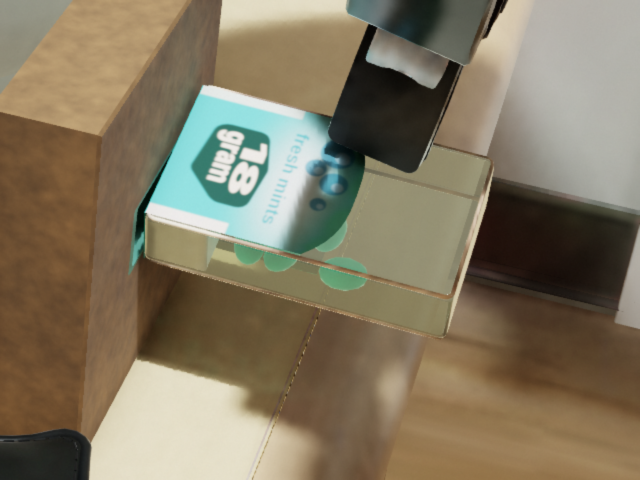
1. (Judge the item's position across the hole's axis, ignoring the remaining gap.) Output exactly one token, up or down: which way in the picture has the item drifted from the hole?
up
